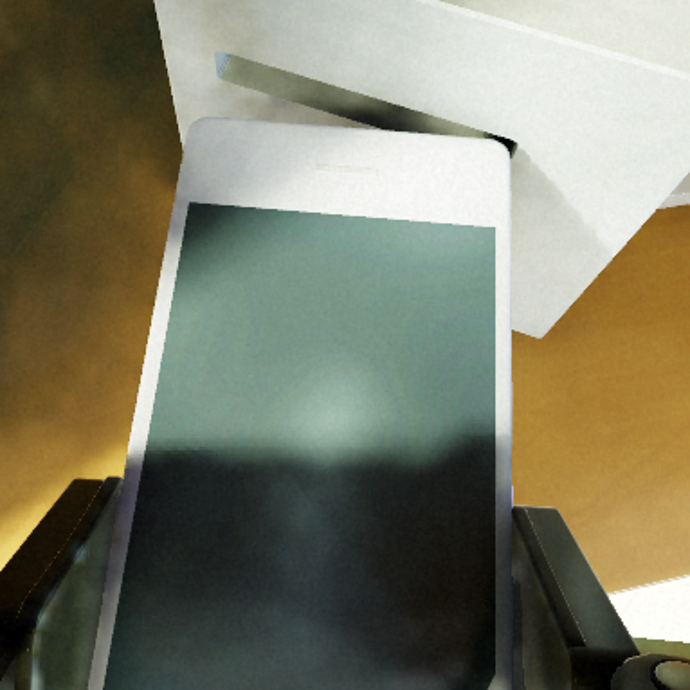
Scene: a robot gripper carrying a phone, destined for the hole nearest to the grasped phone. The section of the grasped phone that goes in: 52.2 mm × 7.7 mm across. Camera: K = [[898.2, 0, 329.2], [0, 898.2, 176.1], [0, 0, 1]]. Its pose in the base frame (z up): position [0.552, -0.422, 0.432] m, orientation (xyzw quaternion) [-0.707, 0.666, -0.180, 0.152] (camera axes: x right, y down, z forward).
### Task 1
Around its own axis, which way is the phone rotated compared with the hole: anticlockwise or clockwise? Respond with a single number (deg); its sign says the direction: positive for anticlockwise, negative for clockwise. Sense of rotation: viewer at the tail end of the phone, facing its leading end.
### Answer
1
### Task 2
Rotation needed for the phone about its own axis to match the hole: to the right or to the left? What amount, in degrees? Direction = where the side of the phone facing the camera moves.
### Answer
Right, 1°
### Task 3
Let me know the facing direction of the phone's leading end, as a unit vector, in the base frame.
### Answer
[1.00, -0.04, 0.00]
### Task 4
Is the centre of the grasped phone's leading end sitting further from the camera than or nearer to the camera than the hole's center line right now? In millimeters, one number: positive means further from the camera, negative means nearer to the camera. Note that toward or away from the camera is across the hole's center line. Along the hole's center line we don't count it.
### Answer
-2.5
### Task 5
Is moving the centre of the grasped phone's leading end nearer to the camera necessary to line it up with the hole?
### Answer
No
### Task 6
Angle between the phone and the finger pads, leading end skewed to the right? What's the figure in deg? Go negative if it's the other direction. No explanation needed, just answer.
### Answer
2
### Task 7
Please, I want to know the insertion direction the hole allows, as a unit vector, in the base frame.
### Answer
[0.96, -0.27, 0.00]
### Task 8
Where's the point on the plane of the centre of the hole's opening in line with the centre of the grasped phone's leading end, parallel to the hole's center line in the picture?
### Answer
(363, 101)
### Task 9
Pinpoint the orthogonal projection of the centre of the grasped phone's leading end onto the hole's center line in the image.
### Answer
(349, 143)
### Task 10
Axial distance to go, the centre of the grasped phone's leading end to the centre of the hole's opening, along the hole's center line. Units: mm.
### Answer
7.1 mm
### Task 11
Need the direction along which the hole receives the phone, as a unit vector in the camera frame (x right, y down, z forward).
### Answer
[0.31, -0.84, 0.45]
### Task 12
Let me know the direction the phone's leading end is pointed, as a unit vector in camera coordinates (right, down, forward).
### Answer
[0.08, -0.88, 0.46]
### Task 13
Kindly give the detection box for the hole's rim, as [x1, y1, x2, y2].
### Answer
[213, 48, 520, 167]
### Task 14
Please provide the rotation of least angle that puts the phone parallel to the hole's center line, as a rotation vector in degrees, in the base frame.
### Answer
[0, 0, -13]
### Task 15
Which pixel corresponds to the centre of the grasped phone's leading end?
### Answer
(350, 135)
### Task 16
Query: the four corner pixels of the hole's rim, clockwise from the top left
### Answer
(213, 48), (520, 142), (507, 167), (217, 78)
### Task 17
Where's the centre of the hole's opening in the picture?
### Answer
(362, 108)
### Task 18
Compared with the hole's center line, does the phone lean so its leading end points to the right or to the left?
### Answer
Left
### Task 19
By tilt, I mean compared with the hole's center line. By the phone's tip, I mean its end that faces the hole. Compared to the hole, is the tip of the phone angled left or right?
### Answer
Left.
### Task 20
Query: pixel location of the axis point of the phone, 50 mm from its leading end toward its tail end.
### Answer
(324, 445)
